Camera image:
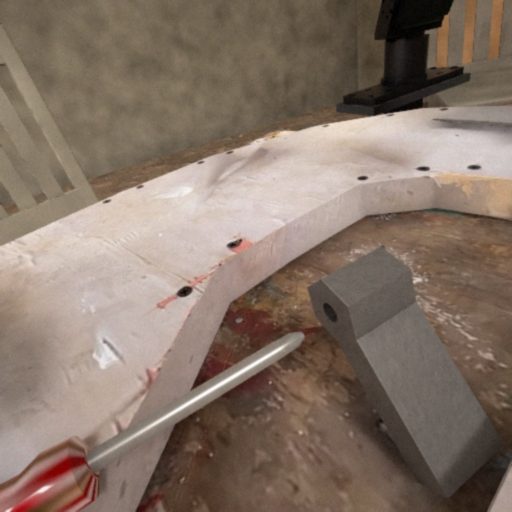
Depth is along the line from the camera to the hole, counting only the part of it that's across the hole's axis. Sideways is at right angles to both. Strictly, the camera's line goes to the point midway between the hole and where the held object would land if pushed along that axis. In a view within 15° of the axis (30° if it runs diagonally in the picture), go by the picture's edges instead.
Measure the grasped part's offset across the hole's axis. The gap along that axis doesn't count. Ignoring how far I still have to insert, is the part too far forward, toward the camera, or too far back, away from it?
It's too far back.
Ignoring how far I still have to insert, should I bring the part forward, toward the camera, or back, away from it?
I should bring it forward.
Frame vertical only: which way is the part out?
Toward the bottom
